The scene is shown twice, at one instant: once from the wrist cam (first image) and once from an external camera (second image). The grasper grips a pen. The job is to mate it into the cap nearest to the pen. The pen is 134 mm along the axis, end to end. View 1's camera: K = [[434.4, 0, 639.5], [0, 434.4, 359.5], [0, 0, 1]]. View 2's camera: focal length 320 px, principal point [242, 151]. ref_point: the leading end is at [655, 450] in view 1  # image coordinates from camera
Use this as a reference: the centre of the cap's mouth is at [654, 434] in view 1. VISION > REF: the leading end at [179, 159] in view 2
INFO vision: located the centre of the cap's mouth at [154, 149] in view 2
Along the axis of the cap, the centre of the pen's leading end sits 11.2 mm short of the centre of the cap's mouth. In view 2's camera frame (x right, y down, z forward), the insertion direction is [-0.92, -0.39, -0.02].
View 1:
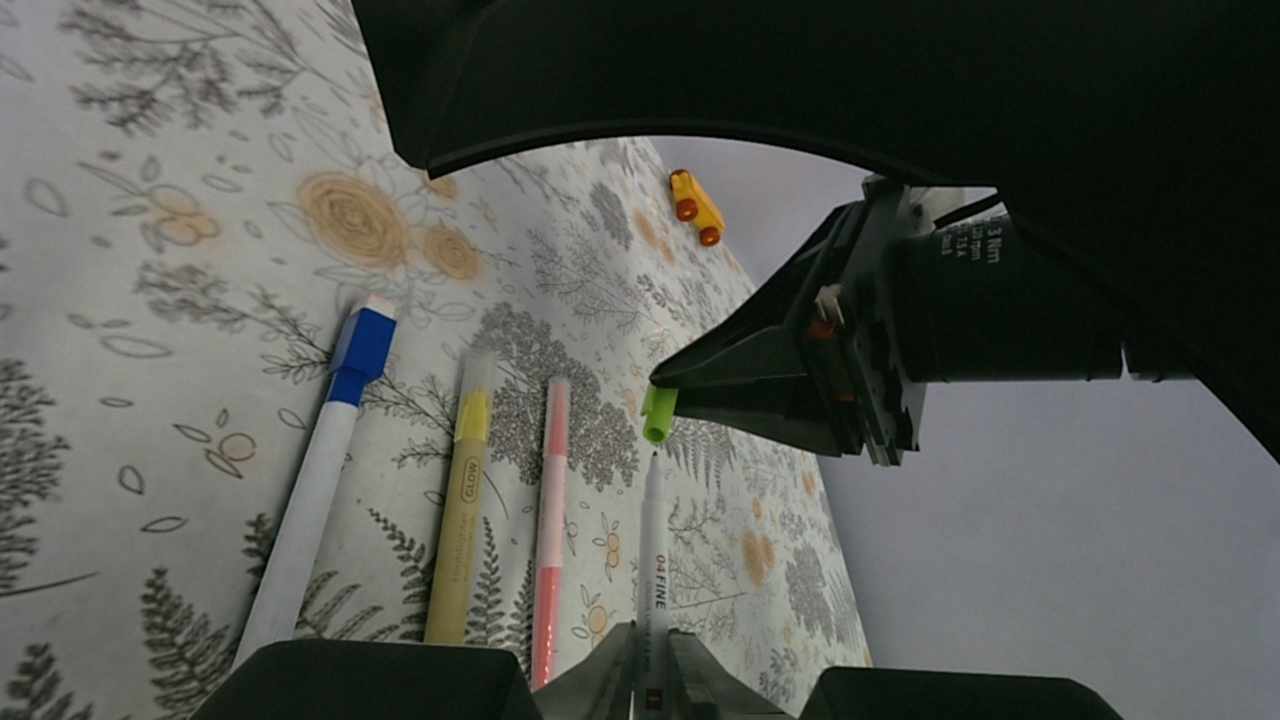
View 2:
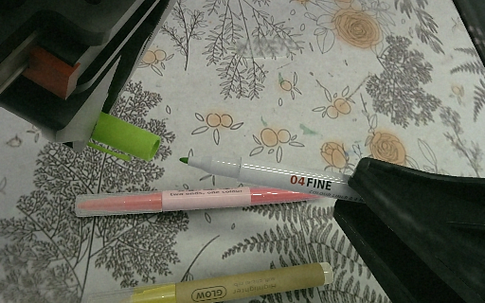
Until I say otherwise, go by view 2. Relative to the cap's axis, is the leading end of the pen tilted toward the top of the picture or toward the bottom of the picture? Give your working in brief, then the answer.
Leading end at [179, 159]
50 mm back along its center line: [303, 180]
If it were straight, that would be at [296, 209]
The difference has a component of 29.5 px toward the top of the picture
At about 2.52 px/mm, that's 29.5 / 2.52 = 11.7 mm
Its tail end leans asin(11.7 / 50) = 14° that way, so its leading end points toward the bottom of the picture
So: down
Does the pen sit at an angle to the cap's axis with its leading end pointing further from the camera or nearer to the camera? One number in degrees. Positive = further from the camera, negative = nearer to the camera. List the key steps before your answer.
If it were straight, the pen would be seen about 82° from end-on
It's seen about 83° from end-on
Its tail end leans 83 - 82 = 1° further from the camera, so its leading end points nearer to the camera
So: -1
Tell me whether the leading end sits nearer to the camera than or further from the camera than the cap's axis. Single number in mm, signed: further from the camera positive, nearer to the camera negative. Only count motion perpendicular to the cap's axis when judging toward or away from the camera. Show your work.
View 2: leading end at [179, 159], cap at [154, 149]
View 1: leading end at [655, 450], cap at [654, 434]
Let g be the gap along the axis, d the offset away from view 2's camera, and s the offset downward in view 2
s ≈ -0.2 mm
In view 2 it looks 10.1 mm out along the axis: 0.97 g + 0.23 d = 10.1
In view 1 it looks 1.8 mm across the axis (right is positive): -0.48 d - 0.87 s = 1.8
Solving: g = 11.2 mm, d = -3.4 mm
So: -3.4
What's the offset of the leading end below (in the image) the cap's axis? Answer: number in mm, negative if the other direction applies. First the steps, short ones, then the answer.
Leading end at [179, 159], cap at [154, 149]
Gap along the axis ≈ 11.2 mm
Pushed straight in, it lands at [152, 147]
Its miss has a component of 0.5 px toward the top of the picture
Scale that way ≈ 2.55 px/mm
Offset = 0.5 / 2.55 = 0.2 mm
So: -0.2
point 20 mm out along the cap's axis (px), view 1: [645, 470]
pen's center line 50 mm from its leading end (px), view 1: [653, 580]
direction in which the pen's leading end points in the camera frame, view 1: [0.04, -0.71, 0.70]
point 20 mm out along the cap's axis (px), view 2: [200, 168]
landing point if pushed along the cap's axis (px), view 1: [659, 431]
